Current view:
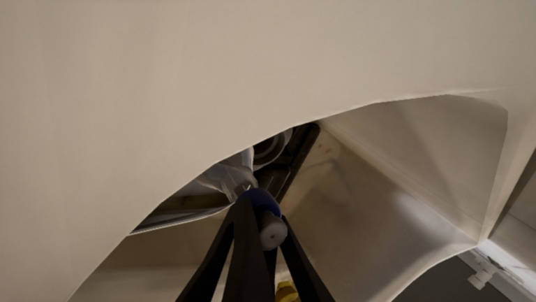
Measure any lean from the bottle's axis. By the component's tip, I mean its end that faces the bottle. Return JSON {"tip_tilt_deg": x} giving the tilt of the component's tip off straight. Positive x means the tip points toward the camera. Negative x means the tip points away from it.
{"tip_tilt_deg": -20}

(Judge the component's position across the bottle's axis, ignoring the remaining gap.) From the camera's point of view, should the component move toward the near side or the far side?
Toward the near side.
